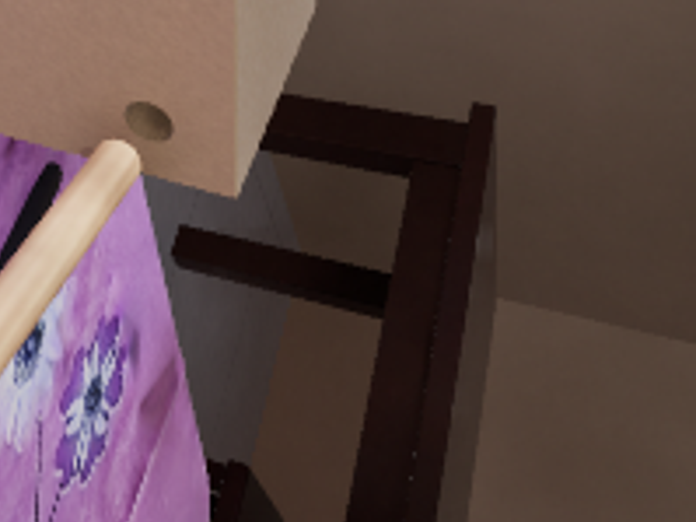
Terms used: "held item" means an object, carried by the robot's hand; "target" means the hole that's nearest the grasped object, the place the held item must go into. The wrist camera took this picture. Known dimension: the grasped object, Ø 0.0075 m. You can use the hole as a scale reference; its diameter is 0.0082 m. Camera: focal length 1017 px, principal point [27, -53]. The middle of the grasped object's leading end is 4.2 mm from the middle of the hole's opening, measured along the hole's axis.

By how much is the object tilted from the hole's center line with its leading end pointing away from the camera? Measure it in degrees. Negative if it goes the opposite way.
8
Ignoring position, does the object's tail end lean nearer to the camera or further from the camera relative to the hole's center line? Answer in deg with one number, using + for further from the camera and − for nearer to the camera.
-8
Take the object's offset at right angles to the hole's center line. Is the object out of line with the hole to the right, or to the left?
left
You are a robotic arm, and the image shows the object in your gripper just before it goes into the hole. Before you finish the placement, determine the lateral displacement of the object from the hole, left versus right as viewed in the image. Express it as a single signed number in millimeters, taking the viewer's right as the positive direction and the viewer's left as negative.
-1 mm
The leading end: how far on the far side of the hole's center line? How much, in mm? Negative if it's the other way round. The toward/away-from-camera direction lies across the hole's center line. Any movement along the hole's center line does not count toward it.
6
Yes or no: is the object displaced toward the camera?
No
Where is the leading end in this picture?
[120, 158]
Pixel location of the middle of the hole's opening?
[148, 122]
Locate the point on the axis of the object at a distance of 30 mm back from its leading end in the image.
[29, 283]
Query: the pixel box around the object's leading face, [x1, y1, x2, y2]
[99, 137, 142, 178]
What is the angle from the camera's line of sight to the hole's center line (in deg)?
49°
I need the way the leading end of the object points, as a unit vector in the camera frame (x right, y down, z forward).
[0.48, -0.40, 0.78]
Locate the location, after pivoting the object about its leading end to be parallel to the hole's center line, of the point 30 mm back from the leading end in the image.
[37, 309]
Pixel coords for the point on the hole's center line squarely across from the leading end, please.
[138, 140]
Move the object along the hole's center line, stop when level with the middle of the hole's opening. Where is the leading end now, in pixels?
[130, 139]
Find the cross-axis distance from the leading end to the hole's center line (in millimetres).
6 mm
